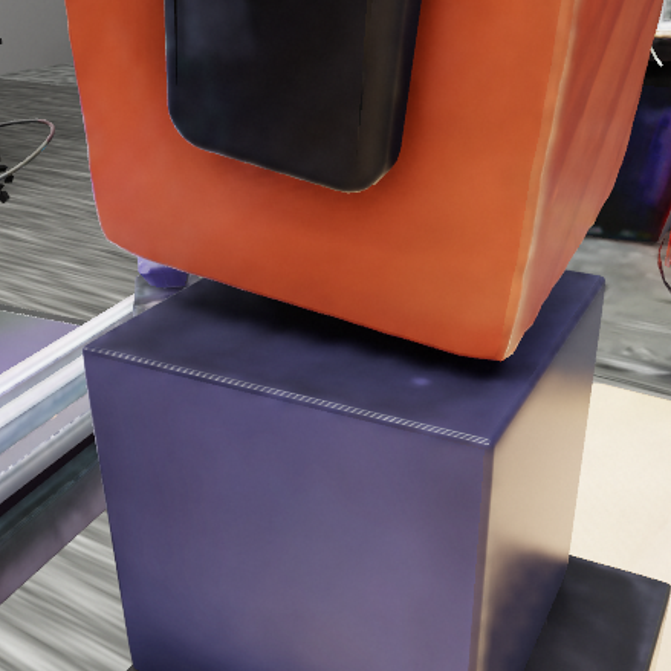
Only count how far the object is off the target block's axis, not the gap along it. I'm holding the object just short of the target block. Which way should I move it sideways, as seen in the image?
Left.
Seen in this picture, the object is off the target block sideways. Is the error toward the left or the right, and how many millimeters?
Toward the right, 2 mm
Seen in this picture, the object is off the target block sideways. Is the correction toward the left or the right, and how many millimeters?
Toward the left, 2 mm
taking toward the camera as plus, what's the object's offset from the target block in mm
-9 mm
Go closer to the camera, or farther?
Closer.
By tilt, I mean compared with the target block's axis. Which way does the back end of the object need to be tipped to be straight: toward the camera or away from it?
The back end needs to be tipped away from the camera.
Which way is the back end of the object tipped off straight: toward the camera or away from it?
The back end is tipped toward the camera.
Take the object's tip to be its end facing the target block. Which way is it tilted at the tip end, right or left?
left
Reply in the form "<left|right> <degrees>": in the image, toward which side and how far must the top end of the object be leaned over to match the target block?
left 3
